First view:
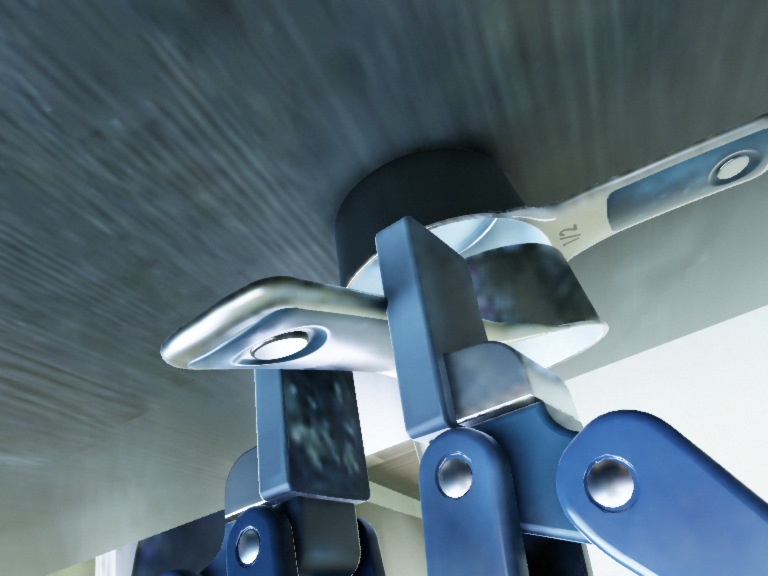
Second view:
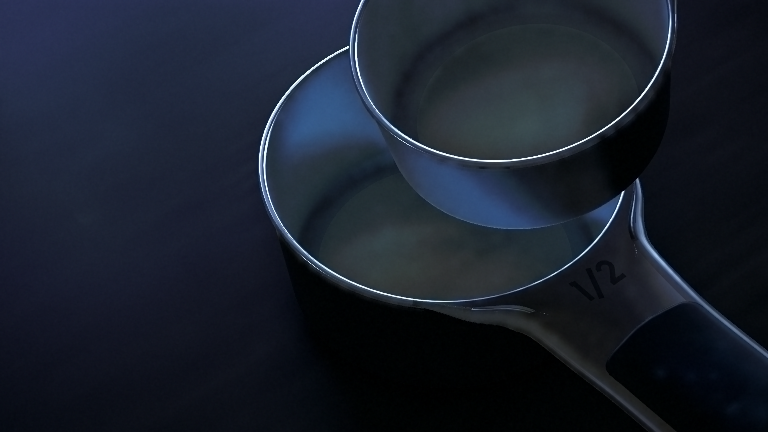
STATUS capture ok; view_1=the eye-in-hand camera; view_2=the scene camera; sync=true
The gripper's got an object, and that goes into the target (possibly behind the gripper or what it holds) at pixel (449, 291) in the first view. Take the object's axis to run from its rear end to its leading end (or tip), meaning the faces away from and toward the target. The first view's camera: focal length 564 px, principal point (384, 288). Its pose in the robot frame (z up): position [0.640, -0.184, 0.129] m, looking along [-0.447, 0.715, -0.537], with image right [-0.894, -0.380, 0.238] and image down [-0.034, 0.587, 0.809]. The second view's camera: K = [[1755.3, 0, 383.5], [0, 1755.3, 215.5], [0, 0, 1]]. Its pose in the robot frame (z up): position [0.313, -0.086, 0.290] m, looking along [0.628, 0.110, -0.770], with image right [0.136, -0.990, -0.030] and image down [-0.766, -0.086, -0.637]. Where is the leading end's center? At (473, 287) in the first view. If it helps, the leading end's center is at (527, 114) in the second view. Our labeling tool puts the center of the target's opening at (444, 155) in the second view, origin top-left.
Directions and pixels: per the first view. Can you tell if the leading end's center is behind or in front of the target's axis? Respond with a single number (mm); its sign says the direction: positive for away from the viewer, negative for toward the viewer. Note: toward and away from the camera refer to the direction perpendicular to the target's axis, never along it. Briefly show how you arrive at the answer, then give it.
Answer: The first view: leading end at (473, 287), target at (449, 291)
The second view: leading end at (527, 114), target at (444, 155)
Let g be the gap along the axis, d the offset away from the first view's camera, and s the offset to the right in the first view
s ≈ 7.5 mm
In the first view it looks 1.5 mm out along the axis: 0.86 g + 0.5 d - 0.01 s = 1.5
In the second view it looks 15.8 mm across the axis (right is positive): -0.83 d + 0.56 s = 15.8
Solving: g = 10.0 mm, d = -14.0 mm
Answer: -14.0
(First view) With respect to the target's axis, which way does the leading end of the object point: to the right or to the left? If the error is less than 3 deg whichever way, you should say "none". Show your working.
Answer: Leading end at (473, 287)
10 mm back along its center line: (485, 317)
If it were straight, that would be at (484, 315)
The difference has a component of 0.2 px to the right
At about 3.5 px/mm, that's 0.2 / 3.5 = 0.1 mm
Its rear end leans asin(0.1 / 10) = 1° that way, so its leading end points to the left
Answer: none
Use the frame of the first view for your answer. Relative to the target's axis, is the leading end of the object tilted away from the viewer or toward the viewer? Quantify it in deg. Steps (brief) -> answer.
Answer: Leading end at (473, 287)
10 mm back along its center line: (485, 317)
If it were straight, that would be at (484, 315)
The difference has a component of 3.0 px away from the viewer
At about 1.55 px/mm, that's 3.0 / 1.55 = 1.9 mm
Its rear end leans asin(1.9 / 10) = 11° that way, so its leading end points toward the viewer
Answer: toward, 11 deg
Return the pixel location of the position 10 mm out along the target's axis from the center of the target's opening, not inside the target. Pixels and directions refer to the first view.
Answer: (458, 316)
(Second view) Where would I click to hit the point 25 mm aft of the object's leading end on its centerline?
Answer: (510, 32)
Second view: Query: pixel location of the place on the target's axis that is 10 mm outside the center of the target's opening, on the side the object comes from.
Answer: (444, 120)
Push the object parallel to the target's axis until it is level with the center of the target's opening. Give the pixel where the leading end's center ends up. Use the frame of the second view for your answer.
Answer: (525, 149)
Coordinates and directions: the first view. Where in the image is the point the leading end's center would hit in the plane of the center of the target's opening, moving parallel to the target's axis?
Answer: (463, 261)
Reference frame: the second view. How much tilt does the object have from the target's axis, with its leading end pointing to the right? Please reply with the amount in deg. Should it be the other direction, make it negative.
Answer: +9
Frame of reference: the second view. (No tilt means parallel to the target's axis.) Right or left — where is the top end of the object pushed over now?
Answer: It is pushed over to the left.
